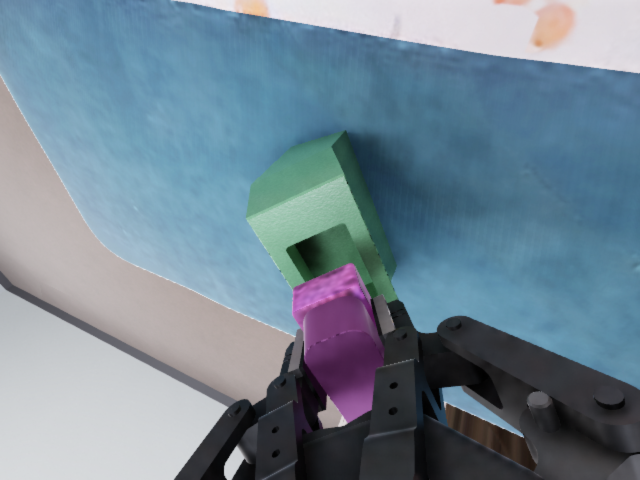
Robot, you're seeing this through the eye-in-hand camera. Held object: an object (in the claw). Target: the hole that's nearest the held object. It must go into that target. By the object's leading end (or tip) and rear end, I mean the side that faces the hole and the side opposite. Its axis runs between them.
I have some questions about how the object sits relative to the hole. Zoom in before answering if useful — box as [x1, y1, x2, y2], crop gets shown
[210, 180, 470, 440]
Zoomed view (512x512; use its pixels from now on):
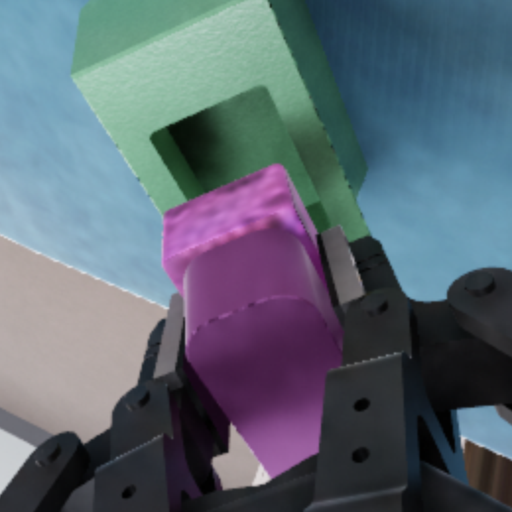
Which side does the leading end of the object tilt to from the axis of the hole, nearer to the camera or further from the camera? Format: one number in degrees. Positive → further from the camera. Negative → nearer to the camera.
5
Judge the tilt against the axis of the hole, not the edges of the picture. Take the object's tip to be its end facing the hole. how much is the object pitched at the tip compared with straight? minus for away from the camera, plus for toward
-5°
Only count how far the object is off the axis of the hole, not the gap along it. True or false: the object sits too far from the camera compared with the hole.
True
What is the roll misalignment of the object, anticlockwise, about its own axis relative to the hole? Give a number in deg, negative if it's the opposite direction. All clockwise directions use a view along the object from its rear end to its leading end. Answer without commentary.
1
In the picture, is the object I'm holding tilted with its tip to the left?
No
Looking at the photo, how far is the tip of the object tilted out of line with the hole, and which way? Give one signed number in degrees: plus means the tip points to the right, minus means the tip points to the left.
2°
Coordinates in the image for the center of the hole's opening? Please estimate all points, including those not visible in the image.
x=251, y=195
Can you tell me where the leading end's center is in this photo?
x=271, y=278
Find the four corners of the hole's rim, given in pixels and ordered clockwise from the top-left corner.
x=146, y=134, x=264, y=82, x=342, y=247, x=241, y=288
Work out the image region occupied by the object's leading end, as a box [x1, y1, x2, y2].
[159, 160, 370, 376]
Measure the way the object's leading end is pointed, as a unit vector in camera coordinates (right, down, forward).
[-0.05, -0.46, 0.89]
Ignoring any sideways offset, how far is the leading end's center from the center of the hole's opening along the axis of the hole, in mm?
28 mm
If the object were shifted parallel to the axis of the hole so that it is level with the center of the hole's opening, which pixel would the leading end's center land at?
x=255, y=211
